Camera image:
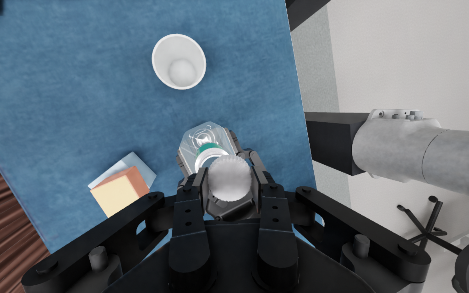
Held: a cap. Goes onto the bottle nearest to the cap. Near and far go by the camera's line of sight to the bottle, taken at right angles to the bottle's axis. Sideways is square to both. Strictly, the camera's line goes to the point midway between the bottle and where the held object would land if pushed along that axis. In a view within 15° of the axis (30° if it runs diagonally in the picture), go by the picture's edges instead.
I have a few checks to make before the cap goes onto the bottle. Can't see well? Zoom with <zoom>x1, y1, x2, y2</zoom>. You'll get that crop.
<zoom>160, 130, 260, 230</zoom>
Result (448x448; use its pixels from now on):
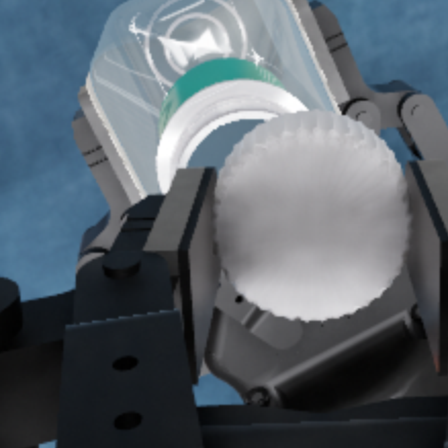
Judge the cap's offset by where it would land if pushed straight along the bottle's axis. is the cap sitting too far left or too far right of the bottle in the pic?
too far right
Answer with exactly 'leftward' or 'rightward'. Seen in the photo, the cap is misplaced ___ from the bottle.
rightward
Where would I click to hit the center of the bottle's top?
(250, 182)
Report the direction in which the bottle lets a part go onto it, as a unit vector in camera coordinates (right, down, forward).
[-0.22, -0.19, 0.96]
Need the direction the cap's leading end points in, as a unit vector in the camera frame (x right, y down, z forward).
[-0.03, -0.20, 0.98]
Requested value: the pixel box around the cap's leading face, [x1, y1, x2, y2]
[215, 108, 406, 290]
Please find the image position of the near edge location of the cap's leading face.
(270, 116)
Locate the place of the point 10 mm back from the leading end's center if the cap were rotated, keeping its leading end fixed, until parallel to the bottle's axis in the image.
(322, 219)
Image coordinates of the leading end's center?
(311, 201)
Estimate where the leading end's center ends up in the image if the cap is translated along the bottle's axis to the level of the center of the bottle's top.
(297, 177)
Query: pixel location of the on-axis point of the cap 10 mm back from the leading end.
(311, 221)
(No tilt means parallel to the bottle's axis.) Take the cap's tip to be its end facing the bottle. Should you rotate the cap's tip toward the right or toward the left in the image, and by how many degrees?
Toward the left, 10°
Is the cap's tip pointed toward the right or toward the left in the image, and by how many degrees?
Toward the right, 10°
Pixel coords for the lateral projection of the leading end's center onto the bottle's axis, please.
(260, 206)
